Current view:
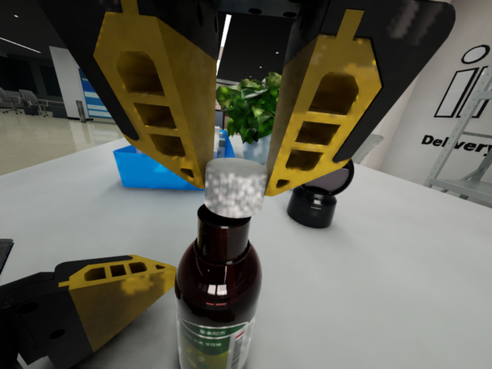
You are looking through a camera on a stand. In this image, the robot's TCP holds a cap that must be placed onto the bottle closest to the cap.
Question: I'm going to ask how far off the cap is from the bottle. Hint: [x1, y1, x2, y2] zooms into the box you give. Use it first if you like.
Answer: [170, 130, 280, 240]
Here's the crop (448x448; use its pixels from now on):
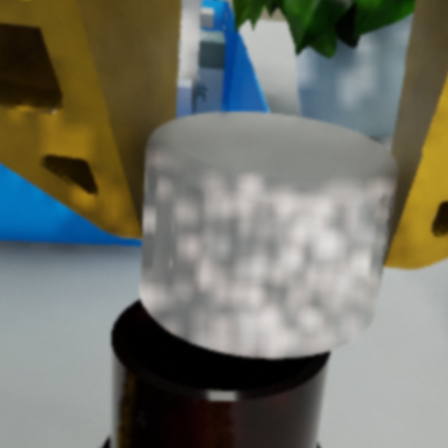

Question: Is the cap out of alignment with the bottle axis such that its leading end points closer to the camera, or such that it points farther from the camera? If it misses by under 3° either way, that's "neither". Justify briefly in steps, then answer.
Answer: If it were straight, the cap would be seen about 62° from end-on
It's seen about 61° from end-on
Its rear end leans 62 - 61 = 1° closer to the camera, so its leading end points farther from the camera
Answer: neither

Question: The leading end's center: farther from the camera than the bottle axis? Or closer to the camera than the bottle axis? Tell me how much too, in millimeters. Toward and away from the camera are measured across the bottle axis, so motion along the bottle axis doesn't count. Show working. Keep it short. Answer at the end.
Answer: Leading end at (260, 291), bottle at (223, 333)
Gap along the axis ≈ 2.1 mm
Pushed straight on, it lands at (258, 305)
Its miss has a component of 29.6 px farther from the camera
Scale that way ≈ 4.15 px/mm
Offset = 29.6 / 4.15 = 7.1 mm
Answer: 7.1 mm farther

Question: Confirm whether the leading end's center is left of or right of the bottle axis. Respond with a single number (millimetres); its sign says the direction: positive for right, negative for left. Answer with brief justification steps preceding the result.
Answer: Leading end at (260, 291), bottle at (223, 333)
Gap along the axis ≈ 2.1 mm
Pushed straight on, it lands at (258, 305)
Its miss has a component of 32.5 px right
Scale that way ≈ 8.14 px/mm
Offset = 32.5 / 8.14 = 4.0 mm
Answer: 4.0
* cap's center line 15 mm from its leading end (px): (271, 180)
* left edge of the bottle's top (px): (112, 325)
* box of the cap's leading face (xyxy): [139, 242, 376, 359]
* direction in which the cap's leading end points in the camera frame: [-0.12, 0.92, 0.38]
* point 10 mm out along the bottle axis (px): (229, 256)
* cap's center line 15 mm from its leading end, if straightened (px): (271, 180)
